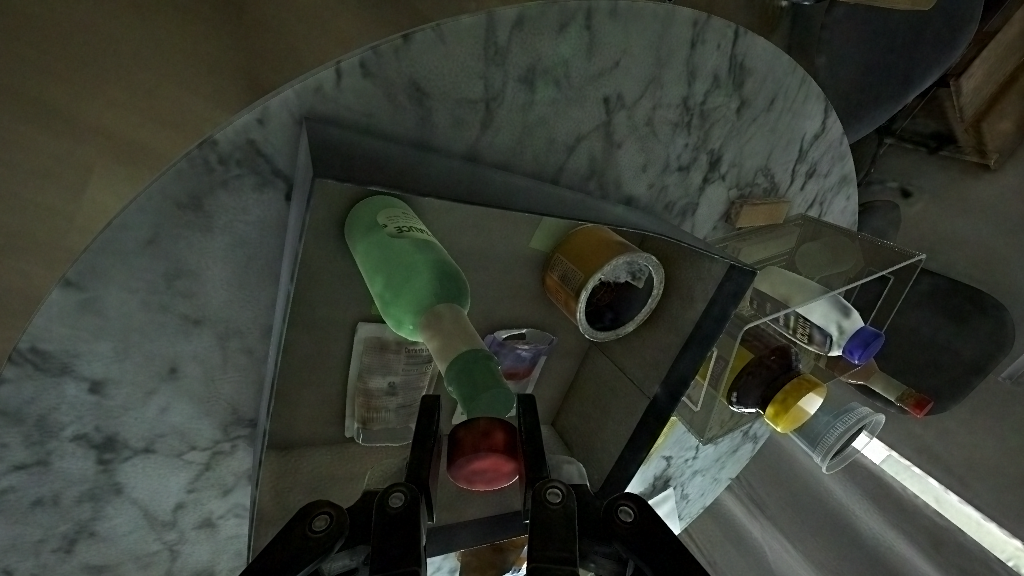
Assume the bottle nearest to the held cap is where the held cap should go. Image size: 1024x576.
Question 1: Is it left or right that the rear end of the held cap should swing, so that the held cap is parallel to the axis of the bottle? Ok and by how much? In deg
20.9° right
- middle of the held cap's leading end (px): [484, 438]
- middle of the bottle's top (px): [491, 408]
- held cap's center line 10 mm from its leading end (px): [484, 463]
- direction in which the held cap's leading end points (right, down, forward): [-0.07, -0.59, 0.80]
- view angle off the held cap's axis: 55.5°
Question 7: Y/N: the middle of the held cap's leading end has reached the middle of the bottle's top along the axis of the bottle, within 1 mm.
no
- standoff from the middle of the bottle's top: 11.6 mm
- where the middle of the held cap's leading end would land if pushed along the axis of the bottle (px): [472, 415]
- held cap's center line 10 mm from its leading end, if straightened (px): [494, 459]
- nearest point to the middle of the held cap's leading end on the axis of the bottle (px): [503, 430]
